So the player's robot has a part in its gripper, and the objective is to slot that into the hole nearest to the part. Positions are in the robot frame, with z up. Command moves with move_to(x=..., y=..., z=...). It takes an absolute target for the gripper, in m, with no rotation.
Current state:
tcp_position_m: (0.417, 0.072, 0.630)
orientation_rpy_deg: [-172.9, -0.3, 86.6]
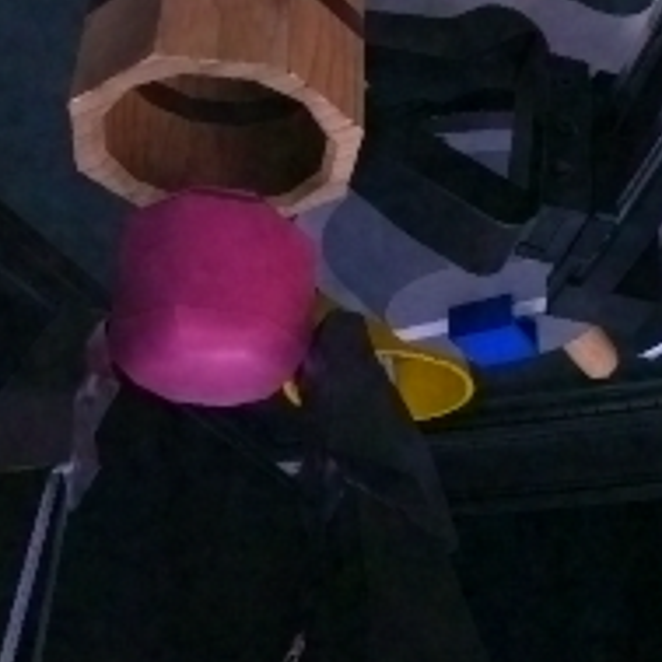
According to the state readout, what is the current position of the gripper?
(0.417, 0.072, 0.630)
